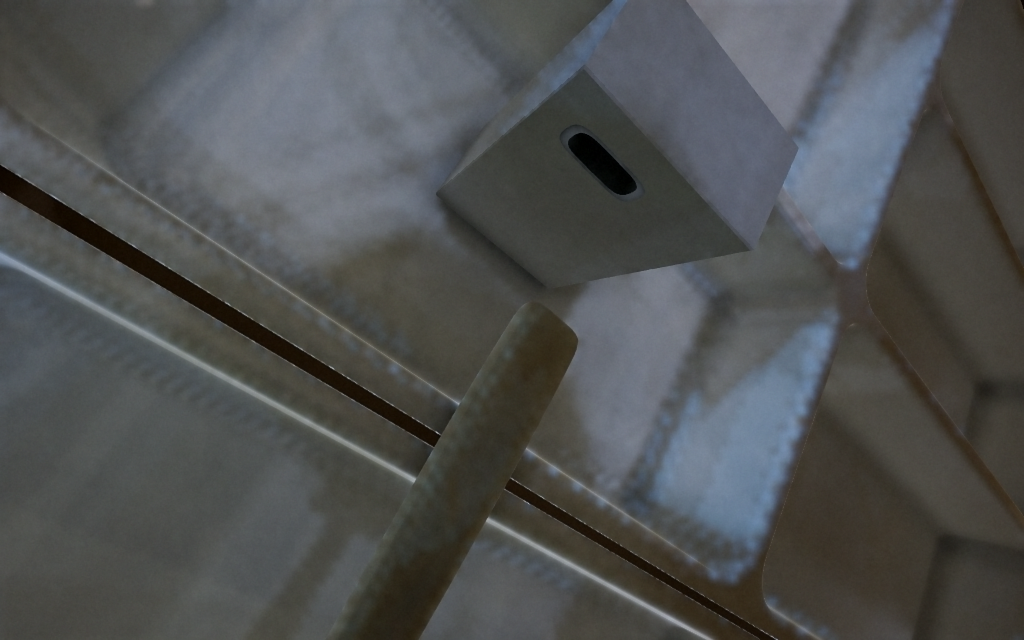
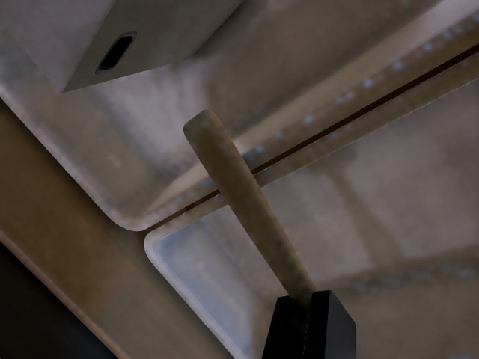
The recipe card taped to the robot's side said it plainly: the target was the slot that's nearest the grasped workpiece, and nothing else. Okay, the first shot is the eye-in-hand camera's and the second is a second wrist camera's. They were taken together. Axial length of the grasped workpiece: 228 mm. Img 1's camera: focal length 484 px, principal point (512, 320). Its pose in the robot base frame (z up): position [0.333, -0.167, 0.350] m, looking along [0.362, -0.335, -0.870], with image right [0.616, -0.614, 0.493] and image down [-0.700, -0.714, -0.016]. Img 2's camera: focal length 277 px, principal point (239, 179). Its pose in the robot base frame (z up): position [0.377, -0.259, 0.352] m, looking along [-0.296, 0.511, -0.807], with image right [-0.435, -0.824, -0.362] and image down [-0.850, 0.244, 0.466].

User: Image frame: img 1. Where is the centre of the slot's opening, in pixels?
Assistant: (602, 165)
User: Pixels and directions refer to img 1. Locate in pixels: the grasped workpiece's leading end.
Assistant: (555, 317)
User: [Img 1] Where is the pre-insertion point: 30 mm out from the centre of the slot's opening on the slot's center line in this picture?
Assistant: (532, 283)
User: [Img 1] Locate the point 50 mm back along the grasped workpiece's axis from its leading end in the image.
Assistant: (412, 567)
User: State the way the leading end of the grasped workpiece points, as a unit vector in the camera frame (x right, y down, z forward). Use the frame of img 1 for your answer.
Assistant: [0.48, -0.79, 0.38]
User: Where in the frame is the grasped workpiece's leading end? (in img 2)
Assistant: (194, 116)
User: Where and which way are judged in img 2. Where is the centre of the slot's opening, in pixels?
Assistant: (115, 54)
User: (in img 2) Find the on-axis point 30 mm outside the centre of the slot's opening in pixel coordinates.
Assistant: (172, 128)
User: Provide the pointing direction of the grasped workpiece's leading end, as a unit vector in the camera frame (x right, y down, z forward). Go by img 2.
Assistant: [-0.51, -0.84, -0.16]
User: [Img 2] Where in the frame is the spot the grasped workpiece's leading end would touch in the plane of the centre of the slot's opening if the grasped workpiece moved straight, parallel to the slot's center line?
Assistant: (134, 34)
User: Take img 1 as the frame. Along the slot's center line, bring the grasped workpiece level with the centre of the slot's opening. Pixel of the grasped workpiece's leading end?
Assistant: (622, 197)
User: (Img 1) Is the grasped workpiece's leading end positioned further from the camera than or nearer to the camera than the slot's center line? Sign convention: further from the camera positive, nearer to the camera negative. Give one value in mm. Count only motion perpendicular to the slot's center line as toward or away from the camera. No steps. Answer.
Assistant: 6
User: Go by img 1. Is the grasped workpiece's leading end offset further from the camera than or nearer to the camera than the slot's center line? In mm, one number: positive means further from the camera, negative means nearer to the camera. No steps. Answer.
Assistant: 6
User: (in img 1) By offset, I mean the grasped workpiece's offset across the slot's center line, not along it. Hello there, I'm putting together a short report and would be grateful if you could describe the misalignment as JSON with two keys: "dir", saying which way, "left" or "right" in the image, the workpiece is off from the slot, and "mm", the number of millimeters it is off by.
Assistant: {"dir": "right", "mm": 7}
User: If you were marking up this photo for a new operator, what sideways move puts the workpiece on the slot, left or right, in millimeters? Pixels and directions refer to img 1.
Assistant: Left, 7 mm
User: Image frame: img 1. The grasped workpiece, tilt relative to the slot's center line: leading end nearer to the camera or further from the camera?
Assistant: further
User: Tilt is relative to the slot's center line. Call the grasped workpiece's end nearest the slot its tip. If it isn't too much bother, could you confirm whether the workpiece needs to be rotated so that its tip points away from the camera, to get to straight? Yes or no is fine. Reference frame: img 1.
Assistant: No
